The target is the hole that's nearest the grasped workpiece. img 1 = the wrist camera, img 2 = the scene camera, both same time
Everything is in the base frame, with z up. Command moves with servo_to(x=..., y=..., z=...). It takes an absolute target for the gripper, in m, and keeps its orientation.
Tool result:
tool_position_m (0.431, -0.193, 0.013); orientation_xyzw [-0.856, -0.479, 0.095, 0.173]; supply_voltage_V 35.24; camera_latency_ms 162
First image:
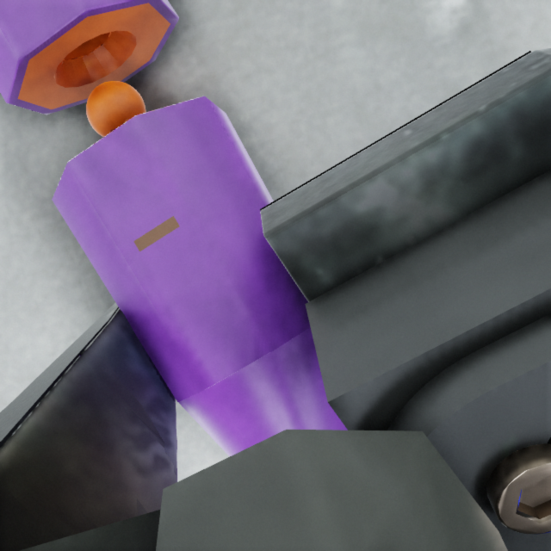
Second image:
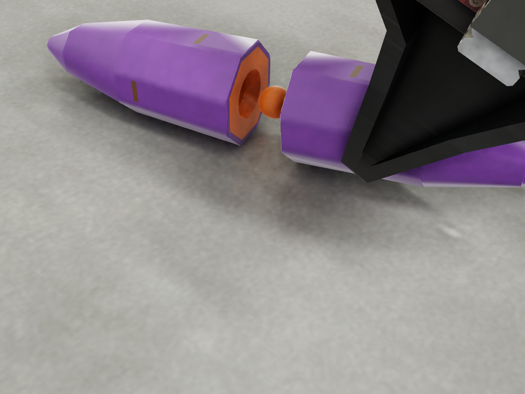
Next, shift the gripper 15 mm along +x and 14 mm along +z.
servo_to(x=0.446, y=-0.193, z=0.027)
